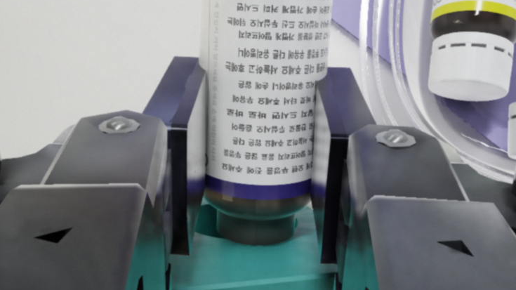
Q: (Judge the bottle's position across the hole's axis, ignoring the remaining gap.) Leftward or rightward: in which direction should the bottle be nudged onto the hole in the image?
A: Leftward
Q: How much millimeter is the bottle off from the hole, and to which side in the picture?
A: 3.5 mm to the right
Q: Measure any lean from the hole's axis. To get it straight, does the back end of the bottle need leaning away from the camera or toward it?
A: Away from the camera
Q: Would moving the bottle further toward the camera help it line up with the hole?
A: No
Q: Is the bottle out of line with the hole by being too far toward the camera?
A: Yes
